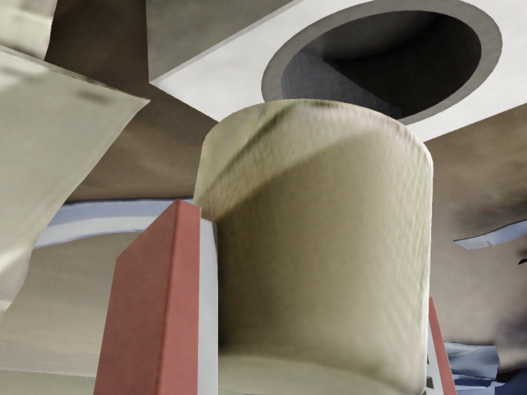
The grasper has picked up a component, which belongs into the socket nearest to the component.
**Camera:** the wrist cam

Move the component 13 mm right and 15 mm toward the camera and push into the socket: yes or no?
No. That move goes the wrong way. Swing the component's back end 12° right and 4° away from the camera, pivoting on its leading end. Shift the component 13 mm right and 15 mm away from the camera. Then guide it straight in.

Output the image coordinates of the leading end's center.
(315, 158)

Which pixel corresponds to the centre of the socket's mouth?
(378, 76)

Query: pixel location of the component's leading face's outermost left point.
(207, 158)

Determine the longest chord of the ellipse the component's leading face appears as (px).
229 px

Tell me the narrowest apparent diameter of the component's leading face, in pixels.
111 px

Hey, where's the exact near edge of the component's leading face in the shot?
(299, 93)

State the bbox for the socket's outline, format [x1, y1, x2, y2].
[279, 10, 481, 126]

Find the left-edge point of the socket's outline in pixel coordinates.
(281, 95)

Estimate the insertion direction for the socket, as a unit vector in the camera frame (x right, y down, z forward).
[-0.08, -0.93, 0.37]

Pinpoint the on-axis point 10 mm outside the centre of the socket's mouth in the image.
(386, 120)

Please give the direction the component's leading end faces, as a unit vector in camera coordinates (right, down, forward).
[0.14, -0.92, 0.37]

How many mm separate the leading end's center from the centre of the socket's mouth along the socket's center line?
23 mm

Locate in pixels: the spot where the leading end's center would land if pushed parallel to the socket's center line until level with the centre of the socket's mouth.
(299, 46)

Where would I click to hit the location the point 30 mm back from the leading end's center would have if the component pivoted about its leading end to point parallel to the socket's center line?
(340, 335)

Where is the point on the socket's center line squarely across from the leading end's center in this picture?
(398, 180)
